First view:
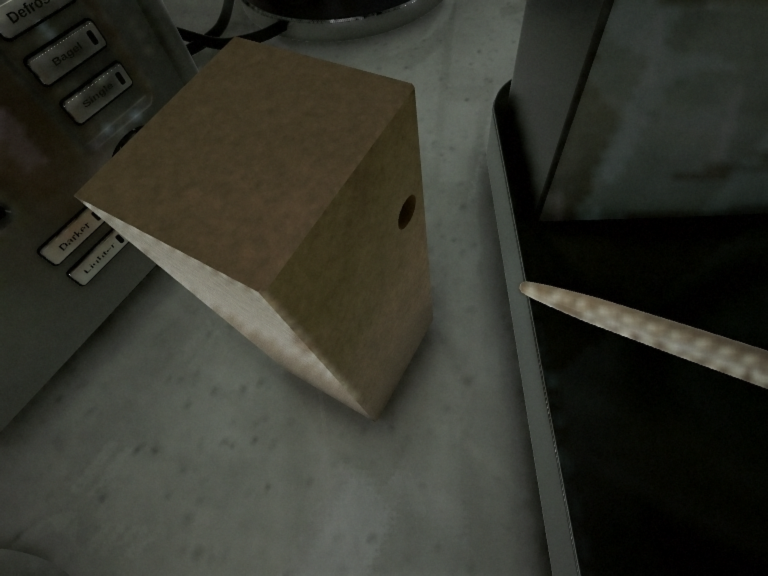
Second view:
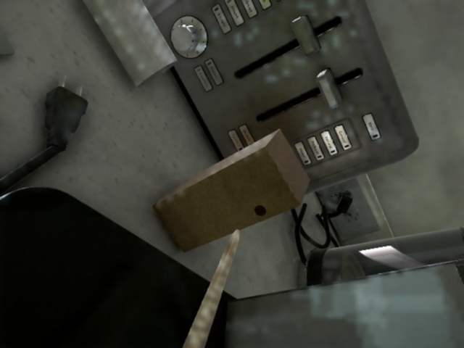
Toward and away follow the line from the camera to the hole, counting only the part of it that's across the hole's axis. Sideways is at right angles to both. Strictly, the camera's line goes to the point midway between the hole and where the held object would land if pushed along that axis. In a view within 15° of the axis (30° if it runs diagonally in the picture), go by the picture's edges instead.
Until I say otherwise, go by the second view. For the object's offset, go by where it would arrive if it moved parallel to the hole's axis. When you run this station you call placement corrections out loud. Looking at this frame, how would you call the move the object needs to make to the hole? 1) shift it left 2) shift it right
2
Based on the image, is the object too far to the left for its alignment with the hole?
Yes
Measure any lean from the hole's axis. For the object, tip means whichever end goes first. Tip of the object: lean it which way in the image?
Right
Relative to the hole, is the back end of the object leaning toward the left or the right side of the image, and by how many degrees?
Toward the right side, 4 degrees
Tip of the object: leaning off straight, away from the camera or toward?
Away
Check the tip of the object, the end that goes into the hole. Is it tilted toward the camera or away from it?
Away from it
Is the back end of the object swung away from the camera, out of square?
No
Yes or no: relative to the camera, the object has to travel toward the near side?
Yes
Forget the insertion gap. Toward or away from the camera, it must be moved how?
Toward the camera
